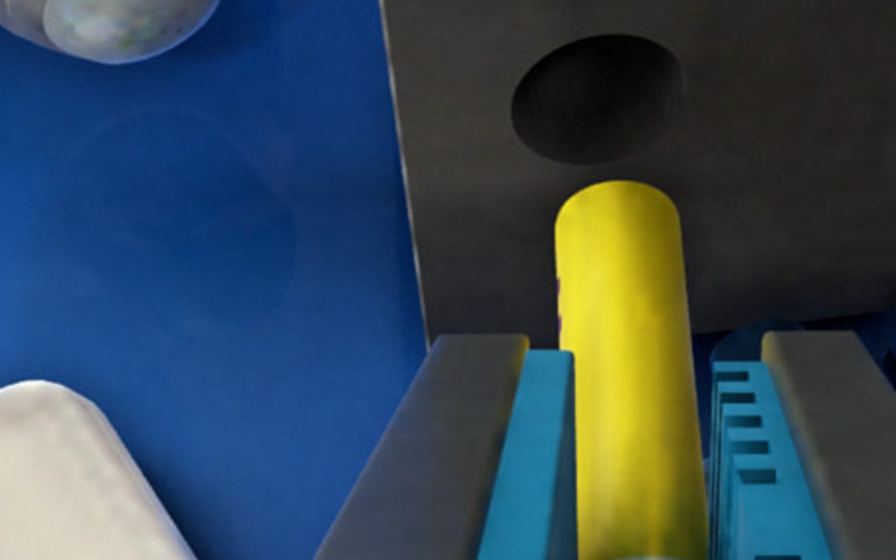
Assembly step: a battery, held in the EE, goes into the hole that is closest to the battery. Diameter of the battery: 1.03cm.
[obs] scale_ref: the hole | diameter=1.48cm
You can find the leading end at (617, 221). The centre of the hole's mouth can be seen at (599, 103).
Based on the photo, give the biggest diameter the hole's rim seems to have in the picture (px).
180
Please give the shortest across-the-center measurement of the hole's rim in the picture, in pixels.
125
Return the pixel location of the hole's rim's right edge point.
(687, 81)
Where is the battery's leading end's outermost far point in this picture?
(625, 260)
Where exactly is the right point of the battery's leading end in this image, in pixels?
(678, 211)
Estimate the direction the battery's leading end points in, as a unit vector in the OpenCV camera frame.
[-0.03, -0.89, 0.46]
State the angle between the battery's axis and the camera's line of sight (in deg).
48.9
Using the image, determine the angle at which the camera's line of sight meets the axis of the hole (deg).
48.0
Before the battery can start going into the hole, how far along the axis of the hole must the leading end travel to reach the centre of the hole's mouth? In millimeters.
8.9 mm
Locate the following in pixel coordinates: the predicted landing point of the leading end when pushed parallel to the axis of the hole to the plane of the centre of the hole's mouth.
(599, 137)
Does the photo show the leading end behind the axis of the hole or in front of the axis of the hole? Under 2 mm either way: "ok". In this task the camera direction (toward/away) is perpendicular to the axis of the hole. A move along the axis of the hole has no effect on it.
Behind
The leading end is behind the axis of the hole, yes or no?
Yes
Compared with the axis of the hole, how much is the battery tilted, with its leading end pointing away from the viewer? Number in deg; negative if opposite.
4.3
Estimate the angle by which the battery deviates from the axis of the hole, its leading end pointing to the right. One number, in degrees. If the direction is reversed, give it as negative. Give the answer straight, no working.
6.3
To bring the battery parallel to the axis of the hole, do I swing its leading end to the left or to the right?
Left
